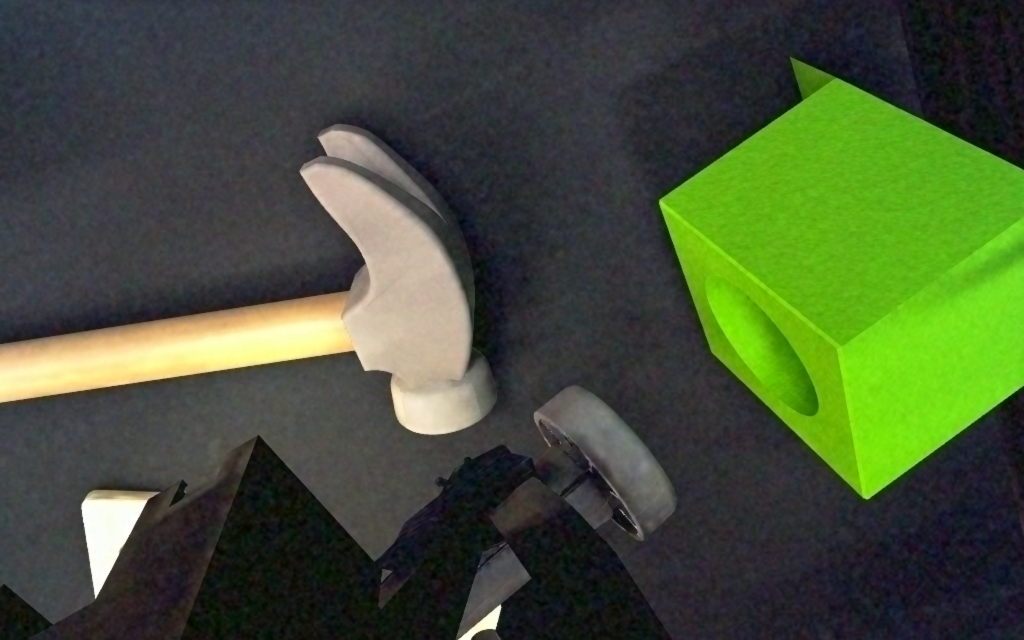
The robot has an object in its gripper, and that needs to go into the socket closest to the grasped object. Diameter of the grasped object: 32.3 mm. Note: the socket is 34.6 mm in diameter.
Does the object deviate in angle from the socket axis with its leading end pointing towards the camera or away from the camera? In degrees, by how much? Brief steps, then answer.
Leading end at [624, 443]
30 mm back along its center line: [508, 544]
If it were straight, that would be at [500, 531]
The difference has a component of 1.7 px towards the camera
At about 0.47 px/mm, that's 1.7 / 0.47 = 3.6 mm
Its tail end leans asin(3.6 / 30) = 7° that way, so its leading end points away from the camera
Answer: Away, 7°

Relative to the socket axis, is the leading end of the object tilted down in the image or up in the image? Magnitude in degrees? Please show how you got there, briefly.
Leading end at [624, 443]
30 mm back along its center line: [508, 544]
If it were straight, that would be at [500, 531]
The difference has a component of 14.9 px down in the image
At about 5.25 px/mm, that's 14.9 / 5.25 = 2.8 mm
Its tail end leans asin(2.8 / 30) = 5° that way, so its leading end points up in the image
Answer: Up, 5°
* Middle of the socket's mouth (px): [758, 345]
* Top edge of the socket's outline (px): [706, 278]
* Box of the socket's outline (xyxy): [705, 275, 818, 415]
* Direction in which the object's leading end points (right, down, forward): [0.76, -0.61, 0.20]
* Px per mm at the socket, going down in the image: 5.0
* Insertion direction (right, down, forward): [0.82, -0.57, 0.06]
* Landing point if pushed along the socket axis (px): [762, 346]
